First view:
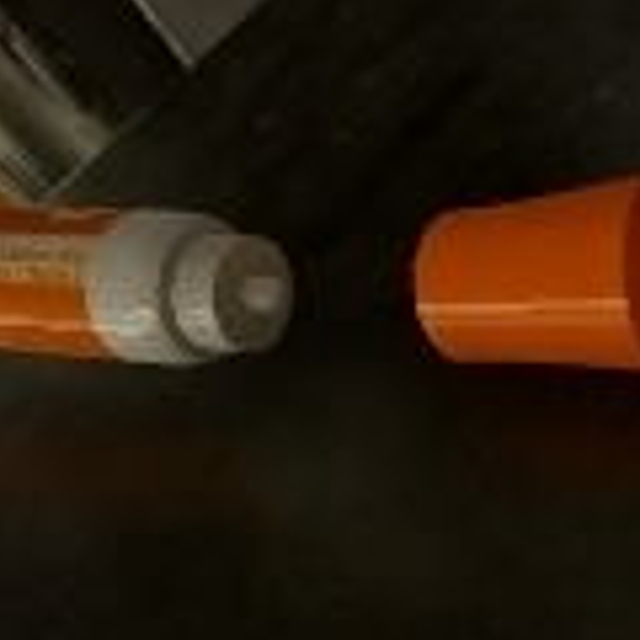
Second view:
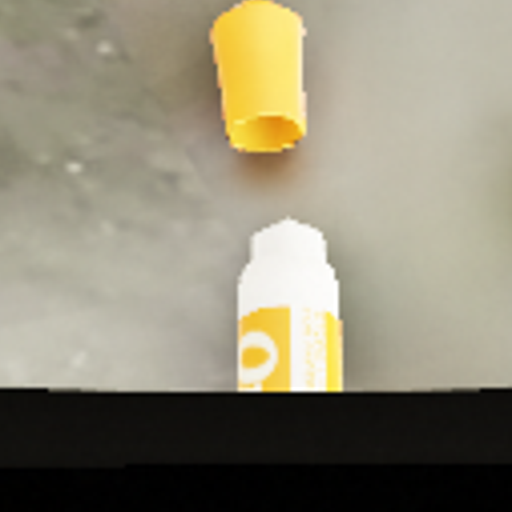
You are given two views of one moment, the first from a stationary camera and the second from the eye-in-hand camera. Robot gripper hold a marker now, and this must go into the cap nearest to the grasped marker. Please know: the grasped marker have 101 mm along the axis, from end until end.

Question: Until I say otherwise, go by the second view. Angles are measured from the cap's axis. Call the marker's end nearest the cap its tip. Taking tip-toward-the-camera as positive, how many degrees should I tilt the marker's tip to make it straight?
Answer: 5 degrees
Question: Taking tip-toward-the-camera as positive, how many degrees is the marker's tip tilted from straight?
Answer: -5 degrees
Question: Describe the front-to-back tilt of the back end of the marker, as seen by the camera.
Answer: Leaning toward the camera
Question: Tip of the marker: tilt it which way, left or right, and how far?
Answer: 4° to the left
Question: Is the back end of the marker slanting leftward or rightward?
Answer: It slants leftward.
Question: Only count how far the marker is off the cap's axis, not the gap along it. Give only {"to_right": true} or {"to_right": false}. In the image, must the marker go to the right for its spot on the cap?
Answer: {"to_right": false}
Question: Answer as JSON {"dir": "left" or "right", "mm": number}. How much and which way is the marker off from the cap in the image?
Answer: {"dir": "right", "mm": 3}
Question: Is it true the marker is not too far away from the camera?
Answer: Yes
